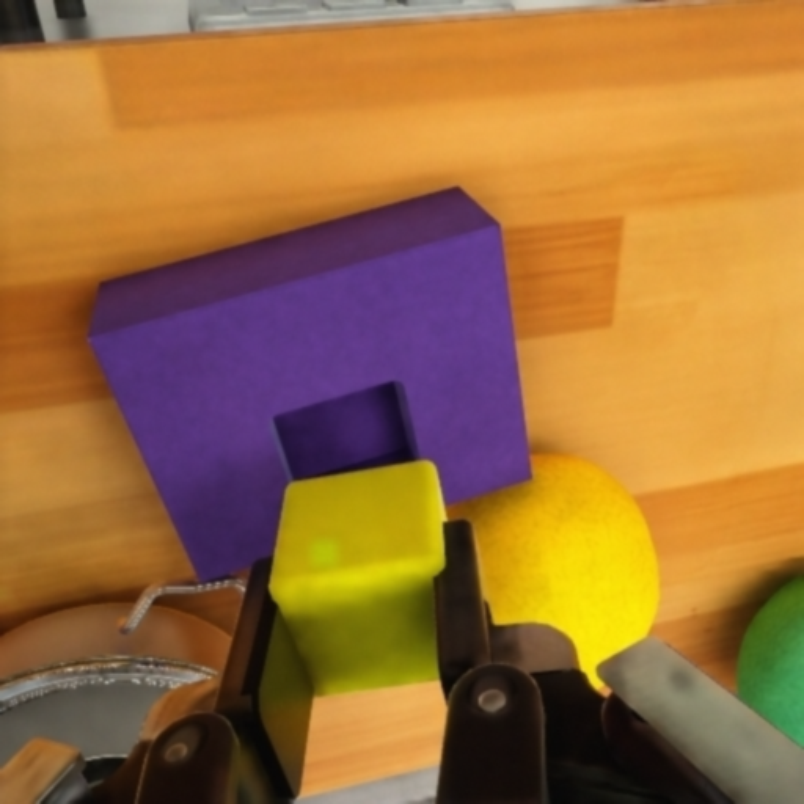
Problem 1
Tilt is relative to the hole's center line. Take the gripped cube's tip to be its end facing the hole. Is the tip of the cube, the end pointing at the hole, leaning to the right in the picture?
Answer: Yes
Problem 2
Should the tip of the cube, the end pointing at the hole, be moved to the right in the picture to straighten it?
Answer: No
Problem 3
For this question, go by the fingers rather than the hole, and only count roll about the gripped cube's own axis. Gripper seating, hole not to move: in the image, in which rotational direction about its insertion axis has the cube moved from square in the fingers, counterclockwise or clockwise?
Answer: Clockwise
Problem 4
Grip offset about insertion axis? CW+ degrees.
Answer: +2°
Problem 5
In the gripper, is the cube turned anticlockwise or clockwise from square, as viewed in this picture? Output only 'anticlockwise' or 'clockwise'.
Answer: clockwise
